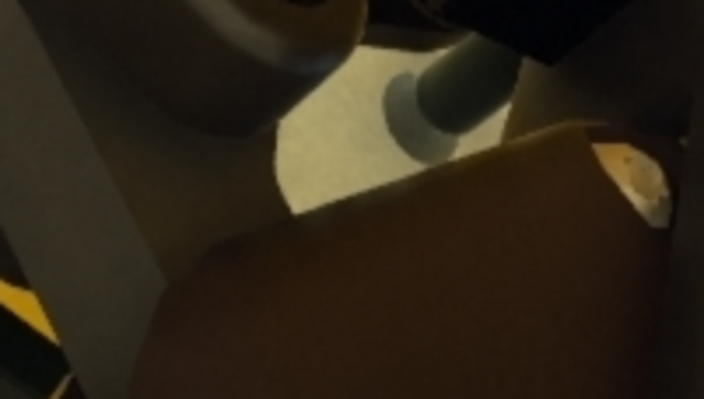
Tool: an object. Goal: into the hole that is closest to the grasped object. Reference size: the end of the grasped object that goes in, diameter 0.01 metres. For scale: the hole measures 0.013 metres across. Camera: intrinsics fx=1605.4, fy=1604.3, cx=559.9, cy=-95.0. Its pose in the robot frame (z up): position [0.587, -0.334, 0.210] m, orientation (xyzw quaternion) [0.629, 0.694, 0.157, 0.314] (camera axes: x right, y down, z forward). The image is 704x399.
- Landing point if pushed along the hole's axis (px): [408, 125]
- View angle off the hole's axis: 47°
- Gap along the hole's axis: 0.005 m
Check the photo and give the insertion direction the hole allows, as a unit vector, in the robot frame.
[0.71, -0.70, 0.00]
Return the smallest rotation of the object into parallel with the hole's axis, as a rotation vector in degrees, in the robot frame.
[4, 4, -5]
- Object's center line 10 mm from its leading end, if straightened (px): [487, 81]
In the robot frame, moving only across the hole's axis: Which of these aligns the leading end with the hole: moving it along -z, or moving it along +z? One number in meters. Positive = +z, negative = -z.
-0.003
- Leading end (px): [435, 110]
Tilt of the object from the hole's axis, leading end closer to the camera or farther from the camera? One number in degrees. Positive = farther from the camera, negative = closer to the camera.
-3
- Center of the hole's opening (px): [421, 117]
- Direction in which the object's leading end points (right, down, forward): [-0.65, 0.55, 0.51]
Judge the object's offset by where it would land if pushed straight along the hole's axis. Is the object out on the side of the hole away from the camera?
No
